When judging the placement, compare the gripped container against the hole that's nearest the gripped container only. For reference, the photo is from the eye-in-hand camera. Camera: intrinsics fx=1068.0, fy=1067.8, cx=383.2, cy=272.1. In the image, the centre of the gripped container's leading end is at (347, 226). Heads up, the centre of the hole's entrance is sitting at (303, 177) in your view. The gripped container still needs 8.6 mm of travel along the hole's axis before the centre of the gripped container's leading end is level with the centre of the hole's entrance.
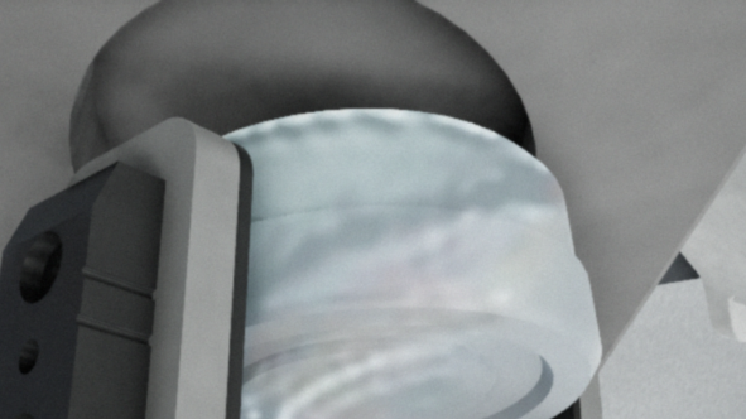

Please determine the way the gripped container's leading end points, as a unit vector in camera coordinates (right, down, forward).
[-0.08, -0.89, 0.44]

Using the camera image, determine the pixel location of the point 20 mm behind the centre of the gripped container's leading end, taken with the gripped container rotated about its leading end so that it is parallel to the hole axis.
(337, 359)

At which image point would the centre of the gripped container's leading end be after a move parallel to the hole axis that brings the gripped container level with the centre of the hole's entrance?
(350, 178)

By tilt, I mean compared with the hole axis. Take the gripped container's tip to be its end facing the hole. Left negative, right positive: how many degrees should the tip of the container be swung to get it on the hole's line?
8°

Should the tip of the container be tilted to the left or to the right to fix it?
The tip should be tilted to the right.

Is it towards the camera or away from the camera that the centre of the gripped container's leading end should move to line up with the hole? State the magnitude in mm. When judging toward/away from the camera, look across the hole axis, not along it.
Away, 0.7 mm

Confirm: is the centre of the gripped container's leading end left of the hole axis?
No

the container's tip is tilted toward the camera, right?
yes

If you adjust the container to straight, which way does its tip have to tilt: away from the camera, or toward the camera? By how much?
Away from the camera, 17 degrees
